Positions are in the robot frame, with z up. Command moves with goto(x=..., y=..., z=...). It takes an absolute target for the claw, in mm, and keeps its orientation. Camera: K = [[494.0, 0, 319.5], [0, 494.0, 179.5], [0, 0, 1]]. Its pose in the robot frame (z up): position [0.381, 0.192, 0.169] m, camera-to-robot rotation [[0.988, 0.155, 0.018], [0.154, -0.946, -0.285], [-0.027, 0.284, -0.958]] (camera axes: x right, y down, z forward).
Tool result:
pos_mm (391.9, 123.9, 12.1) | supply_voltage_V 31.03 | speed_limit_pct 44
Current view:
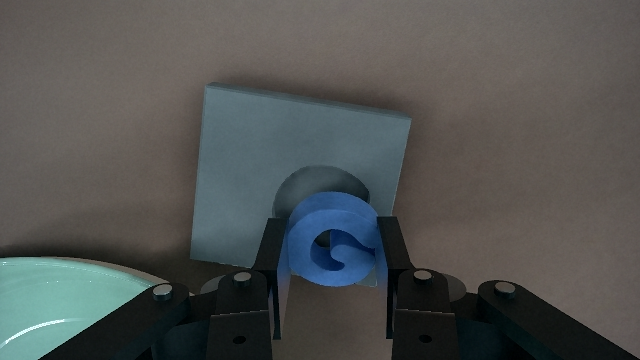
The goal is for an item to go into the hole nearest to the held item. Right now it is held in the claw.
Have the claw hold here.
goto(x=391.9, y=123.9, z=12.1)
